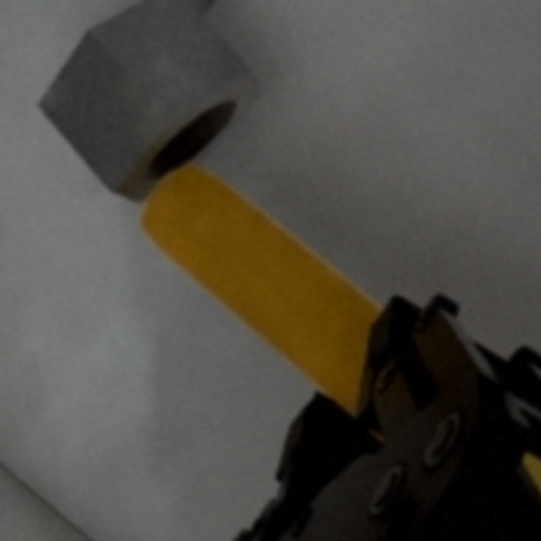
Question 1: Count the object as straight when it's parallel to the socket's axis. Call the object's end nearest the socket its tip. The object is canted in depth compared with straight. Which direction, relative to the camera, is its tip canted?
Away from the camera
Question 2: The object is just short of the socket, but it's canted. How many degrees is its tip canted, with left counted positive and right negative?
+10°
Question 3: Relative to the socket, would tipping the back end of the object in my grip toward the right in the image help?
No
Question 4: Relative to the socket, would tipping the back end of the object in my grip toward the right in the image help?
No
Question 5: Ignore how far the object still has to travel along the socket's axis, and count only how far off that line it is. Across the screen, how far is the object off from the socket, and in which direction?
10.6 mm to the left
